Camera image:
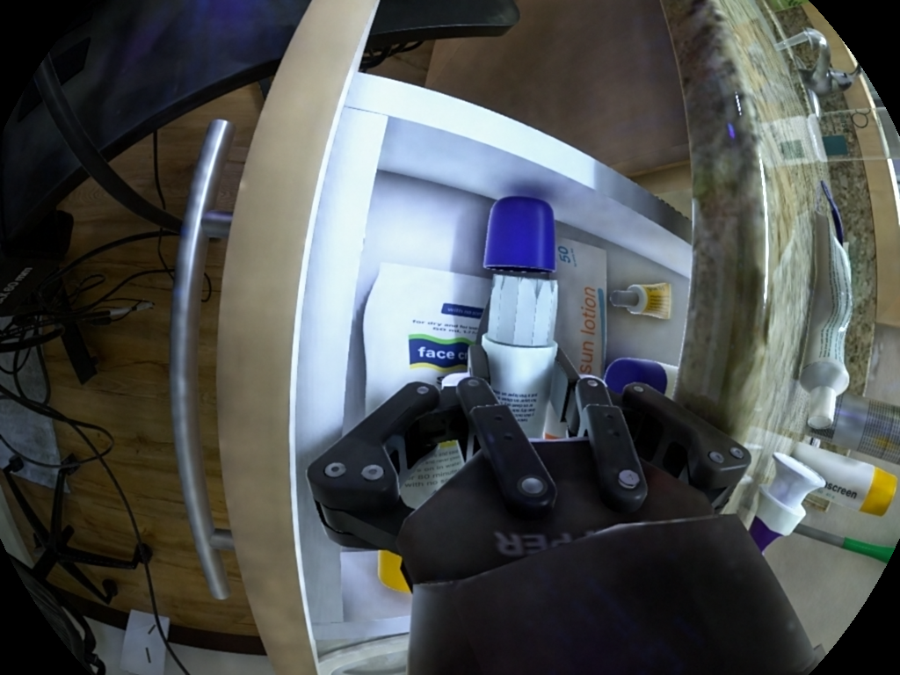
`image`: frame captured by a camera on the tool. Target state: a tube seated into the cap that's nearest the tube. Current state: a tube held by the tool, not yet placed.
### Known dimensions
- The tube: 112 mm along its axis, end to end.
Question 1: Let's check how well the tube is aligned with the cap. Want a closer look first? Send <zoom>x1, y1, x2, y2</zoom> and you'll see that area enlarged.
<zoom>410, 230, 650, 470</zoom>
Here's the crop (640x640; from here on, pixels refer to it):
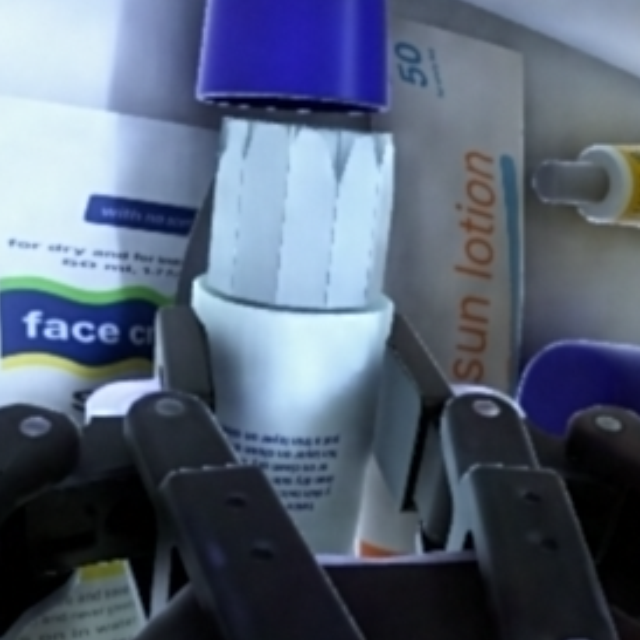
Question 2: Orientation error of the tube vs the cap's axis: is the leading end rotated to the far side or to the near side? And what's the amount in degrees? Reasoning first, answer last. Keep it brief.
If it were straight, the tube would be seen about 87° from end-on
It's seen about 91° from end-on
Its tail end leans 91 - 87 = 4° to the far side, so its leading end points to the near side
Answer: 4° to the near side
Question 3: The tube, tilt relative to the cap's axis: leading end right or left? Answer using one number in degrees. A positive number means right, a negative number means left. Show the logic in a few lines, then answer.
Leading end at (306, 125)
50 mm back along its center line: (280, 395)
If it were straight, that would be at (283, 400)
The difference has a component of 3.5 px left
At about 5.36 px/mm, that's 3.5 / 5.36 = 0.7 mm
Its tail end leans asin(0.7 / 50) = 1° that way, so its leading end points right
Answer: +1
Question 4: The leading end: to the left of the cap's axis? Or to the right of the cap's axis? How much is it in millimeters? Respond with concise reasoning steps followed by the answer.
Leading end at (306, 125), cap at (291, 103)
Gap along the axis ≈ 4.2 mm
Pushed straight in, it lands at (308, 101)
Its miss has a component of 16.2 px right
Scale that way ≈ 5.48 px/mm
Offset = 16.2 / 5.48 = 3.0 mm
Answer: 3.0 mm right
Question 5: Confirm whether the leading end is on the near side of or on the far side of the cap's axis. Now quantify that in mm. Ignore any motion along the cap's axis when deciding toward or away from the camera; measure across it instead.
Can't tell exactly from this view: probably between 22.0 mm to the near side and 3.0 mm to the far side. A closer look or another angle would help.
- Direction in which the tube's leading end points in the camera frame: [0.06, -0.97, -0.21]
